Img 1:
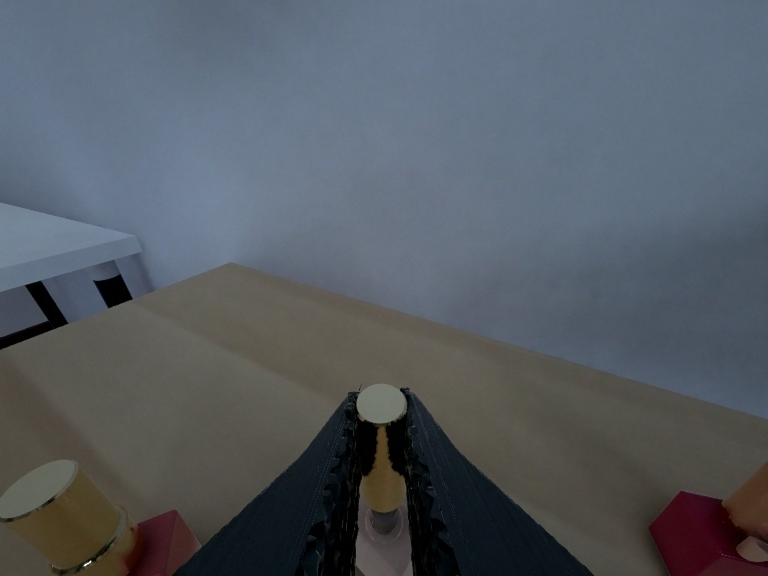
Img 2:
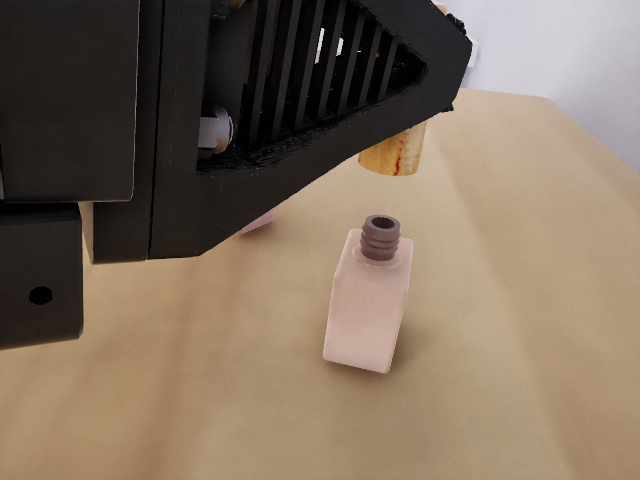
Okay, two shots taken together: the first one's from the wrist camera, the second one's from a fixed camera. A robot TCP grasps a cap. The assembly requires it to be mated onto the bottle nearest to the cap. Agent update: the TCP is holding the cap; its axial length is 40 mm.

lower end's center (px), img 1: x=383, y=484
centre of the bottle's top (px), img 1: x=384, y=505
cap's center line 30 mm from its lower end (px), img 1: x=381, y=425
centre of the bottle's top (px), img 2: x=383, y=222
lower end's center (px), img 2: x=387, y=163
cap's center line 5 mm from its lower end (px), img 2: x=391, y=145
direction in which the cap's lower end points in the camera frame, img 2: [-0.10, 0.86, 0.49]
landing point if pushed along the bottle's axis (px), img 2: x=377, y=223
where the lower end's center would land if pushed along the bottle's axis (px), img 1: x=384, y=512
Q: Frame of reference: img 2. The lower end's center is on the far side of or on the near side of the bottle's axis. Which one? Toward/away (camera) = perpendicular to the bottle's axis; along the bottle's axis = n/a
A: near side
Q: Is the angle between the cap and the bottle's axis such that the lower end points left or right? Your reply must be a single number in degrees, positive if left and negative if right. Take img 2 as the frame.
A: 0
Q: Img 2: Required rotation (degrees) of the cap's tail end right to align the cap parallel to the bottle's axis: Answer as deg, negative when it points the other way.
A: 0
